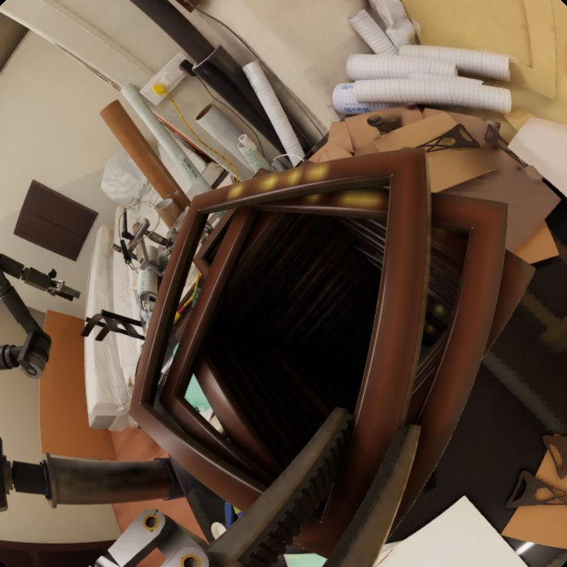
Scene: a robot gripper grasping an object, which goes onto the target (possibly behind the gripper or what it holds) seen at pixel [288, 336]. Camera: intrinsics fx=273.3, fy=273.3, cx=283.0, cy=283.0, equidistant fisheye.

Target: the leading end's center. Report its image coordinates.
(251, 324)
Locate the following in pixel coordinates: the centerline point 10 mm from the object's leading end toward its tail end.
(238, 319)
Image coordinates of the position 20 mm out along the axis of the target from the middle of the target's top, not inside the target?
(263, 328)
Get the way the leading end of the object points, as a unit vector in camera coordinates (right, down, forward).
[0.55, 0.33, 0.76]
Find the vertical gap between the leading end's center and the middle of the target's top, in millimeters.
4.3 mm
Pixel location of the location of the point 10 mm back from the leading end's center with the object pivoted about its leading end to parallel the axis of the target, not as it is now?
(238, 319)
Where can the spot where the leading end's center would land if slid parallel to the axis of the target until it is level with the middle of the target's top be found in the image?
(256, 325)
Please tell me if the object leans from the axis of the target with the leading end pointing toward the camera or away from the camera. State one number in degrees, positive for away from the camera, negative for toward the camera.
0.9
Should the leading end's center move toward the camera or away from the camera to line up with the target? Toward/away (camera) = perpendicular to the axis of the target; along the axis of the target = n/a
toward
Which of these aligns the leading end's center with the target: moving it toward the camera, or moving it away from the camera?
toward
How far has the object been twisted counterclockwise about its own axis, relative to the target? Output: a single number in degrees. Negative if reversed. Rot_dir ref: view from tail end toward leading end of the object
10.8
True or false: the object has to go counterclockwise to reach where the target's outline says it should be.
False.
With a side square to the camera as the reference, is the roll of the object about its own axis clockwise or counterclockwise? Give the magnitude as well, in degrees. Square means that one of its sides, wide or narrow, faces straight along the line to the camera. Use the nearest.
counterclockwise, 5.8°
